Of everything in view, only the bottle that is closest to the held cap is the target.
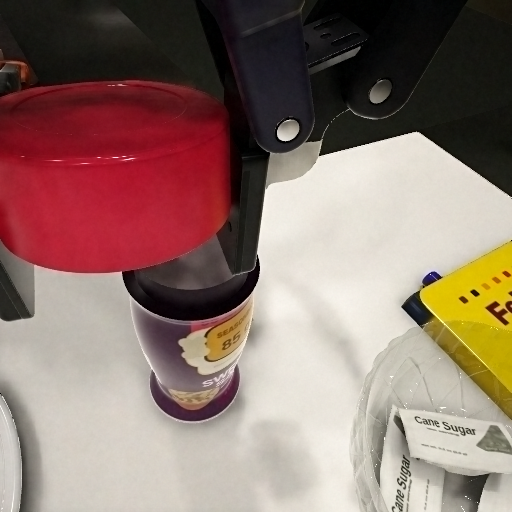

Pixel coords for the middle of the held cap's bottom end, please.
(122, 205)
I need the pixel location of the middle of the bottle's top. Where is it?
(192, 241)
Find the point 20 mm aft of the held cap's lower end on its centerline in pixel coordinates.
(105, 117)
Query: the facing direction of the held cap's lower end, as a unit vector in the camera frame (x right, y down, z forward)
[-0.04, 0.80, 0.60]
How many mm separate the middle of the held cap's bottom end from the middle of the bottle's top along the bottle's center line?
38.9 mm
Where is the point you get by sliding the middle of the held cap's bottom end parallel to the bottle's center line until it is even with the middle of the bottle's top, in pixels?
(141, 304)
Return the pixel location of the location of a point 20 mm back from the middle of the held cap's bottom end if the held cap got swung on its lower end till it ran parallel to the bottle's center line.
(106, 125)
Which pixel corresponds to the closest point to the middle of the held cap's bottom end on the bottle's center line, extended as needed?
(189, 144)
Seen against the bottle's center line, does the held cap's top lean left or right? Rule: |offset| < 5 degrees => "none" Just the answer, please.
none
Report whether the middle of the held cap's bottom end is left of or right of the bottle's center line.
Left
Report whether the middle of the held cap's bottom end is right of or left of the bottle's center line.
Left
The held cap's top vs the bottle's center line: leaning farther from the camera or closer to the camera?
Farther
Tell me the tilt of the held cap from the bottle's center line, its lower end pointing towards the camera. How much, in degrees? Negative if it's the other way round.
11.1
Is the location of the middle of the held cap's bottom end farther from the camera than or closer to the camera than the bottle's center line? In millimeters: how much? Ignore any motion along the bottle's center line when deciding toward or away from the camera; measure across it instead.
Closer, 24.5 mm
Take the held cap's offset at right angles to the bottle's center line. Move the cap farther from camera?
Yes
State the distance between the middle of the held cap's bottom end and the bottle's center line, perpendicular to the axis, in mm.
30.4 mm
